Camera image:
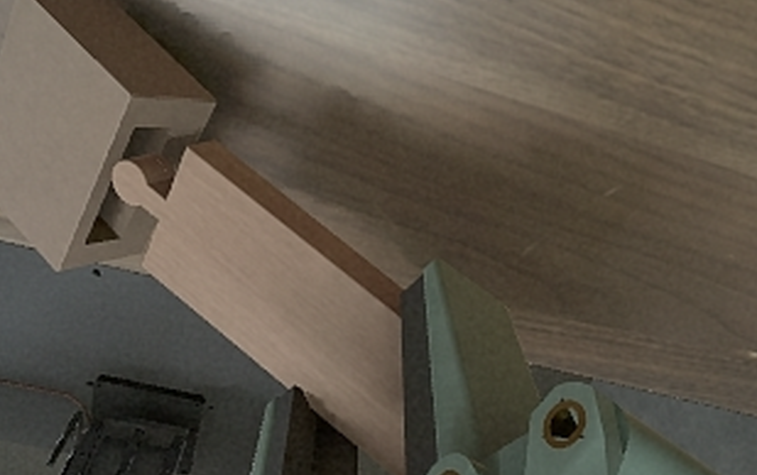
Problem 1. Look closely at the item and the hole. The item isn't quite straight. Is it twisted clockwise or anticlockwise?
anticlockwise
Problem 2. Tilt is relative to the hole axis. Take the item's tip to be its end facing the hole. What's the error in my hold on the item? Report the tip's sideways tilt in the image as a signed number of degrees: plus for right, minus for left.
-6°
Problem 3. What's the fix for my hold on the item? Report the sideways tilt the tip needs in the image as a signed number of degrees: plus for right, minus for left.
6°
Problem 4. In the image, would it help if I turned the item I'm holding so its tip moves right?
Yes
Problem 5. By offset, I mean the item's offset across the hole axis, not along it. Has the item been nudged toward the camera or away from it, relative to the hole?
Toward it
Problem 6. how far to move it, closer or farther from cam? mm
farther, 11.1 mm
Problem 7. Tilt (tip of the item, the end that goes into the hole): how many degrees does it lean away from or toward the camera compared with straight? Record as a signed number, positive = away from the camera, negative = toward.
-3°
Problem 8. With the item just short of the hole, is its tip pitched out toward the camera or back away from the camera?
Out toward the camera
